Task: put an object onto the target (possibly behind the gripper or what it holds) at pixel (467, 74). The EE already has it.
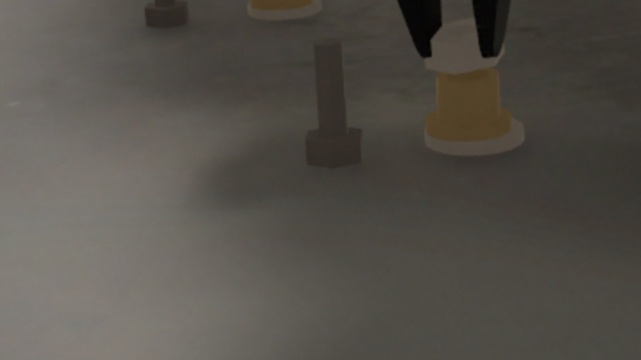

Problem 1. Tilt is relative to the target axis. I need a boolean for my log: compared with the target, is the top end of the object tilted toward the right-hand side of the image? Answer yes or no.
no
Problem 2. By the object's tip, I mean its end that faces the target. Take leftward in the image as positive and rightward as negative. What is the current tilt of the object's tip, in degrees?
-5°
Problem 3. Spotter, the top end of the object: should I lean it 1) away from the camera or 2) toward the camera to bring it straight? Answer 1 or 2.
1
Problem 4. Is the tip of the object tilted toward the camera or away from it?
away
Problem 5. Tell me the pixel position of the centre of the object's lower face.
(465, 60)
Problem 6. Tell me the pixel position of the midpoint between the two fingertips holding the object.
(463, 69)
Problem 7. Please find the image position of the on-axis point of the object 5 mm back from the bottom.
(461, 30)
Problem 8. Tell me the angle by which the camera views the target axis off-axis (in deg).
75
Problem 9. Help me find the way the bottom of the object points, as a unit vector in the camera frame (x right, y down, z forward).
[0.15, 0.90, 0.41]
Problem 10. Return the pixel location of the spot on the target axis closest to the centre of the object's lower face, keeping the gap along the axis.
(467, 61)
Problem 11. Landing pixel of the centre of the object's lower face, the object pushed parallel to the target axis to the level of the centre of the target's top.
(465, 73)
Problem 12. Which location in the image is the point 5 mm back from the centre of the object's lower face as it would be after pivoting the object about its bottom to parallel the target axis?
(464, 29)
